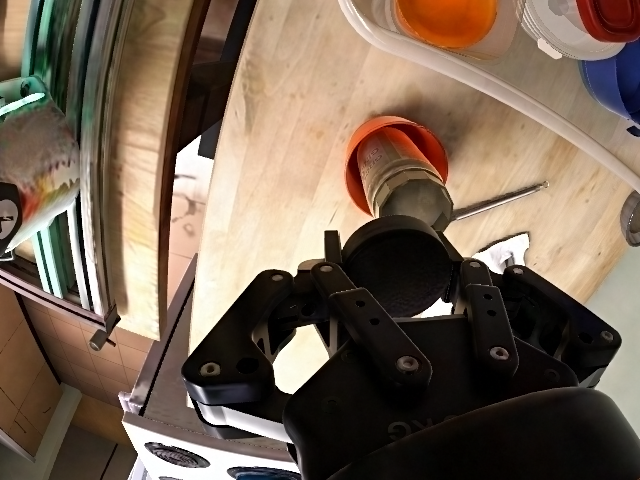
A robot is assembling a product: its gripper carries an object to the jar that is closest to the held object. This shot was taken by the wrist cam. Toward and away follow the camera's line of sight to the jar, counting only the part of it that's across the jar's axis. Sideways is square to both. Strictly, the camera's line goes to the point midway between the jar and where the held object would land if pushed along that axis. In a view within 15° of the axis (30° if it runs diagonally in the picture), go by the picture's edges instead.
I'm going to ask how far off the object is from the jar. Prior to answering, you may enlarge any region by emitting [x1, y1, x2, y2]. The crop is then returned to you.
[280, 130, 510, 360]
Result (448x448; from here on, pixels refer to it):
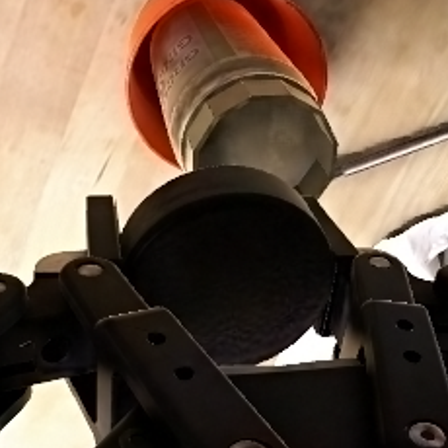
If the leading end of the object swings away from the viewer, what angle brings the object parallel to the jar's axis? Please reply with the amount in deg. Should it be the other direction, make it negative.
-4
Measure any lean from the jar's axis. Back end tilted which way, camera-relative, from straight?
Toward the camera.
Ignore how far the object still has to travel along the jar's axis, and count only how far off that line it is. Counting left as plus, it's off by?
21 mm
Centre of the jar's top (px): [266, 164]
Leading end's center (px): [217, 257]
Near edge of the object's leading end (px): [177, 172]
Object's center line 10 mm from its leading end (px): [225, 281]
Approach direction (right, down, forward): [0.00, -0.54, 0.84]
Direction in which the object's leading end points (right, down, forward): [0.00, -0.48, 0.88]
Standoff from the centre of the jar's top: 32 mm
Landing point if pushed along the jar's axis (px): [196, 188]
